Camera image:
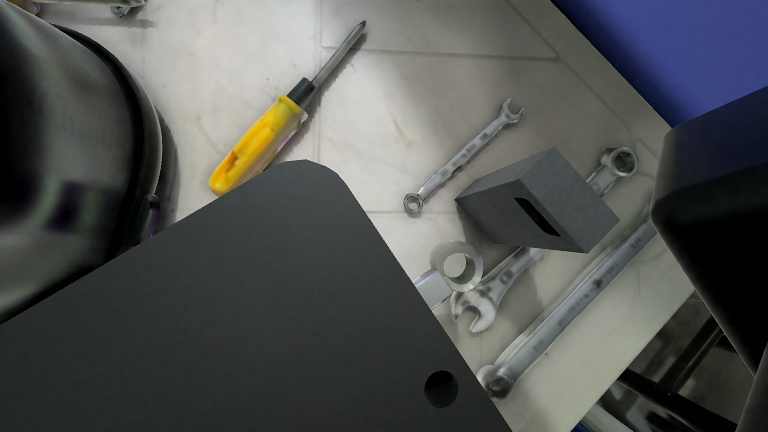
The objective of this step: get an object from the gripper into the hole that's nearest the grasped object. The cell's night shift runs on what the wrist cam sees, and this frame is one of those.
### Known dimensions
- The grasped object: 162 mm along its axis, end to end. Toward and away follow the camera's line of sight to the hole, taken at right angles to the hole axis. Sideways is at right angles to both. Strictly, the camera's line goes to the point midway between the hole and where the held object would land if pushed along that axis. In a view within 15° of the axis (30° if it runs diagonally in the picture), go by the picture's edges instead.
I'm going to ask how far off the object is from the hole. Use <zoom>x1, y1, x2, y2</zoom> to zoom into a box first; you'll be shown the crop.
<zoom>390, 110, 610, 330</zoom>
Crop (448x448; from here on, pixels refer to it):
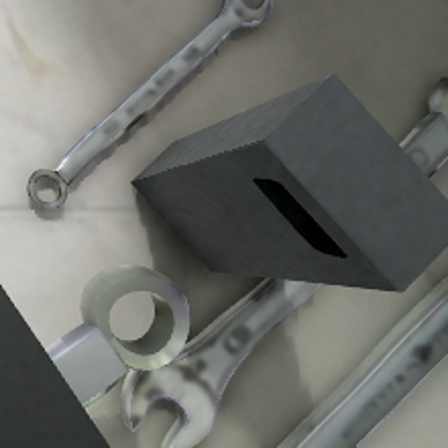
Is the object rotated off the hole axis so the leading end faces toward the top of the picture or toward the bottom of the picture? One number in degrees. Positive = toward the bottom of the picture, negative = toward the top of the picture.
+9
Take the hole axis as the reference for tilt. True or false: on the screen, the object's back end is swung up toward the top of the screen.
True
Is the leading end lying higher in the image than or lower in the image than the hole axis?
Higher
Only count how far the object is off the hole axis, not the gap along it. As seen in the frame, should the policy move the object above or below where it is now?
Below
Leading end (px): (176, 288)
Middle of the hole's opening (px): (297, 217)
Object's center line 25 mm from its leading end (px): (87, 350)
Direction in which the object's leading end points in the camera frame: [0.83, -0.56, 0.07]
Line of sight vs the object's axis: 75 deg
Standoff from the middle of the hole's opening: 31.9 mm
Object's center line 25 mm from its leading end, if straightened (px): (98, 364)
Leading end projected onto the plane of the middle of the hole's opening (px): (272, 194)
